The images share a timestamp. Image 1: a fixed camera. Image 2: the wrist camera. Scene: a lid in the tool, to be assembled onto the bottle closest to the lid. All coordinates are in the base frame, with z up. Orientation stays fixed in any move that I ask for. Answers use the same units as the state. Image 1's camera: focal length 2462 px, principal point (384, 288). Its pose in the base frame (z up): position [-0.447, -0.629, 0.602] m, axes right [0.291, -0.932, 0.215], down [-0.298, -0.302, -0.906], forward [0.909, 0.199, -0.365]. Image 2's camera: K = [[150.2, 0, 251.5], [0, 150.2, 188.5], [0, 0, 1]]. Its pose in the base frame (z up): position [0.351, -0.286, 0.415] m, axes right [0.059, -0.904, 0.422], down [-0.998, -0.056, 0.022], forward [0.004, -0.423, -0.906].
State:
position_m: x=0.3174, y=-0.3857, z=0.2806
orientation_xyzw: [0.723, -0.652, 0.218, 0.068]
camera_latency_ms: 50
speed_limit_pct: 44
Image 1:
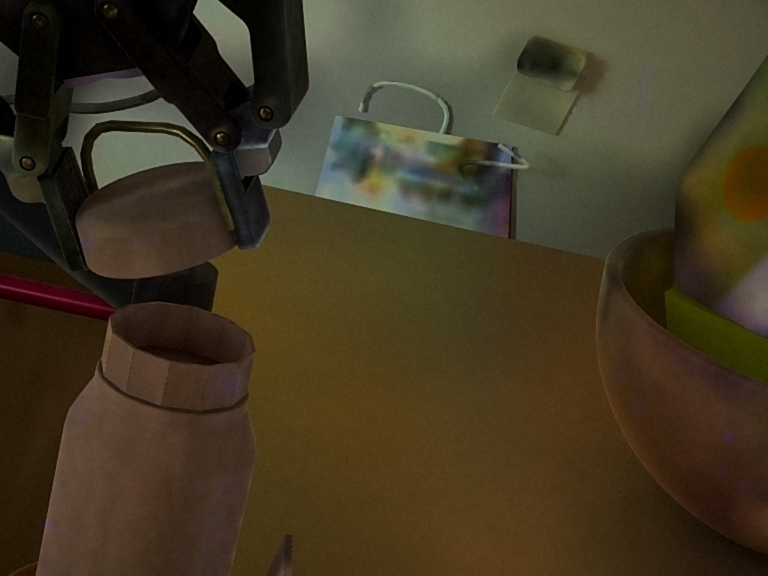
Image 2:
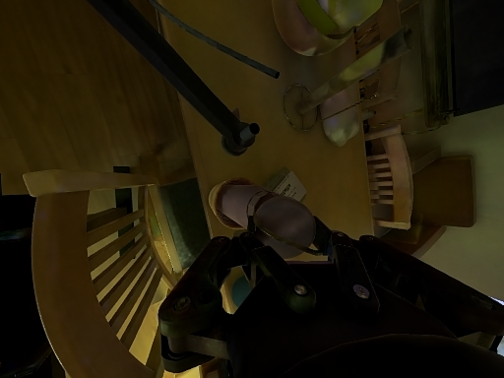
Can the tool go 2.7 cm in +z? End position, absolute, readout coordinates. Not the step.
x=0.3174, y=-0.3857, z=0.3076
